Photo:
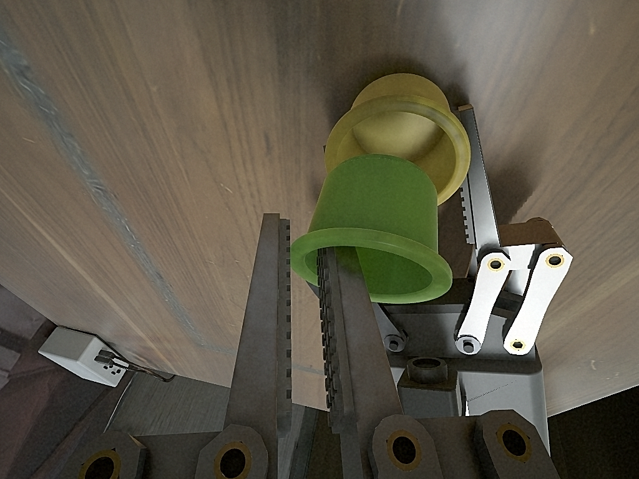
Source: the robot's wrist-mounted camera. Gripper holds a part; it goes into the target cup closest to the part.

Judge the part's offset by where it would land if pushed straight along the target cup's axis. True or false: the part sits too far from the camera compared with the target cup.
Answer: False

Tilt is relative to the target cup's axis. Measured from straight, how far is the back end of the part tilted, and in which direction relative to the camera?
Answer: 13°, away from the camera

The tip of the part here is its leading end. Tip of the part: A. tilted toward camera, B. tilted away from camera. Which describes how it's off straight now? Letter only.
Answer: A

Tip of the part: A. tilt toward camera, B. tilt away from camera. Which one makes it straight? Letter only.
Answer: B

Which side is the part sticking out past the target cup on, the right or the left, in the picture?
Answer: left
